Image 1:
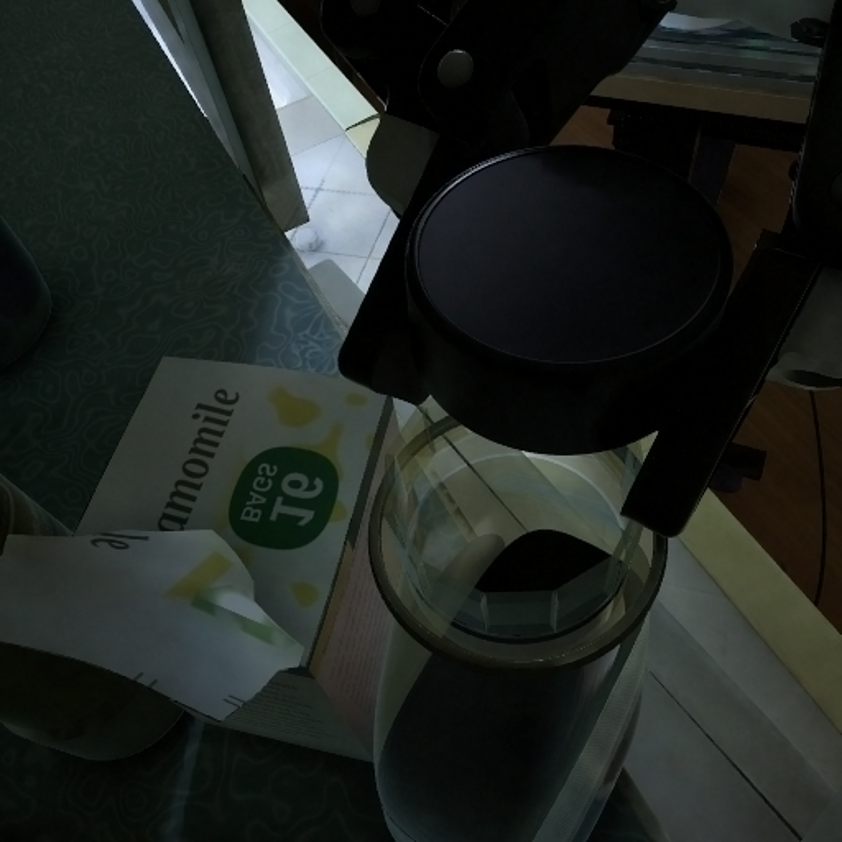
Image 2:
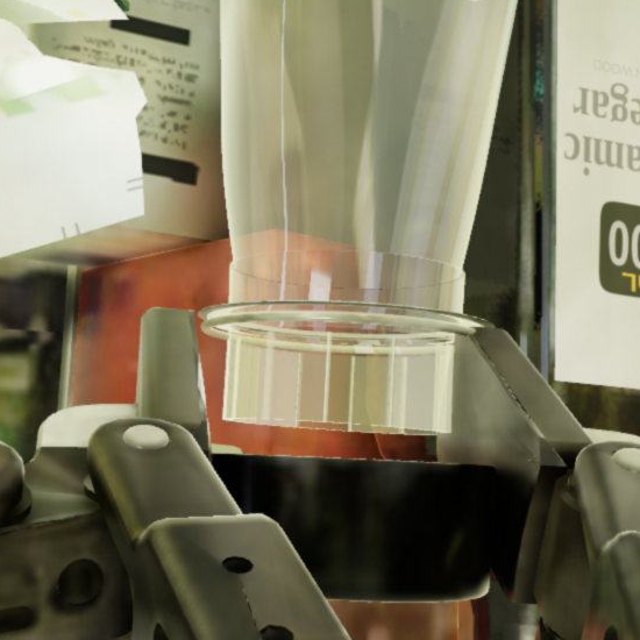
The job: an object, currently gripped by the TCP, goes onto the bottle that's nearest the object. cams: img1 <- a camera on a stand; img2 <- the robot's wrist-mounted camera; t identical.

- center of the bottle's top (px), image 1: (511, 476)
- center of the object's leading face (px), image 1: (557, 330)
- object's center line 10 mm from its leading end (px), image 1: (561, 279)
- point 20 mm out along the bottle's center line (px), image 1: (507, 386)
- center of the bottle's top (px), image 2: (337, 426)
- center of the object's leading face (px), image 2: (333, 458)
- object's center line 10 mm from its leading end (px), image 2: (330, 536)
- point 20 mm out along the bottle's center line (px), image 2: (330, 564)
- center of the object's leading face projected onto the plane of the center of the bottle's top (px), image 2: (335, 421)
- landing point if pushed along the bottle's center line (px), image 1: (556, 352)

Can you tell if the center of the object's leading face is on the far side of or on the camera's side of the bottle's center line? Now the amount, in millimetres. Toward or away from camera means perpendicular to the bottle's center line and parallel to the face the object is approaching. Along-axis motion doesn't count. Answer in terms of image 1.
20.5 mm to the far side

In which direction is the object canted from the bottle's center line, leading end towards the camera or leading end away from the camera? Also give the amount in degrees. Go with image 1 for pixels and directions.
0 degrees

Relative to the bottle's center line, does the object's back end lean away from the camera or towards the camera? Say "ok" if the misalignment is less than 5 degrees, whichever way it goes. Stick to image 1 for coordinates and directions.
ok

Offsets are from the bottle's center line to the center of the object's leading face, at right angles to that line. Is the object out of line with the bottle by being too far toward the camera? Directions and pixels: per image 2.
Yes

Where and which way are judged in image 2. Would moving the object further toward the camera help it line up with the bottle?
No
